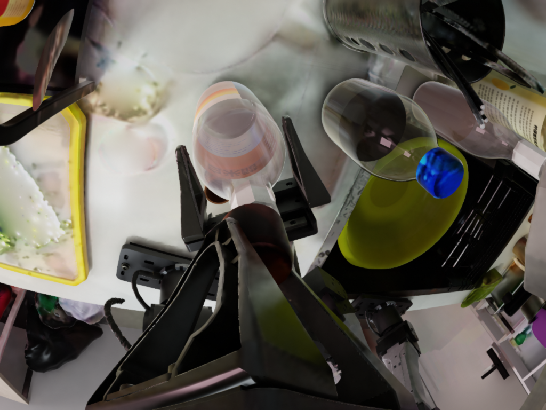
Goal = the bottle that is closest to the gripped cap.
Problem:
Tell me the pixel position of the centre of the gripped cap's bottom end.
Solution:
(251, 231)

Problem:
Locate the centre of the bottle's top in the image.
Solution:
(257, 220)

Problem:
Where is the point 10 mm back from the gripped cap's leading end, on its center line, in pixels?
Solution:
(254, 246)

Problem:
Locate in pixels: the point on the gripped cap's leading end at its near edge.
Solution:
(244, 204)

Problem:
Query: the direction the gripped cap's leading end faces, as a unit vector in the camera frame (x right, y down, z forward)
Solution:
[-0.15, -0.50, 0.85]

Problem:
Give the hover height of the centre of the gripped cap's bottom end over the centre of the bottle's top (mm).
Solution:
15 mm

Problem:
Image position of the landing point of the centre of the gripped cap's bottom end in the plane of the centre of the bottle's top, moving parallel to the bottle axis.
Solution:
(247, 212)

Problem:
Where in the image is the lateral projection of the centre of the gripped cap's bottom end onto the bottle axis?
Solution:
(263, 240)

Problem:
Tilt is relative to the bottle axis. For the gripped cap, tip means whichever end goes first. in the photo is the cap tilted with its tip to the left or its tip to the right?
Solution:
right

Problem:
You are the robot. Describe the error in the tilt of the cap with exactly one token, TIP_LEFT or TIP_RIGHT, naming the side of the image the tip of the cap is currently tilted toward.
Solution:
TIP_RIGHT

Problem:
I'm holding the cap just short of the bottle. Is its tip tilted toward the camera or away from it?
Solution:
Away from the camera.

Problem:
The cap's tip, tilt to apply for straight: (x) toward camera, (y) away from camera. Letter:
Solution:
x

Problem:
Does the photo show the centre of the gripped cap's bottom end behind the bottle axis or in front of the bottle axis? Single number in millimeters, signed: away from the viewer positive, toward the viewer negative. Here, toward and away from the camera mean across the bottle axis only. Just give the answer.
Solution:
-6

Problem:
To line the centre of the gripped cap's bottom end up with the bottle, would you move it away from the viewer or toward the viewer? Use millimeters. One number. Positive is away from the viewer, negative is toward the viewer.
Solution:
6

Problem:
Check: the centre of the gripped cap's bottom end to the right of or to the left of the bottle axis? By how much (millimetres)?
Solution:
left, 4 mm

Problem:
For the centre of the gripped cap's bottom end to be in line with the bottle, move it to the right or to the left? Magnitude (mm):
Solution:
right, 4 mm
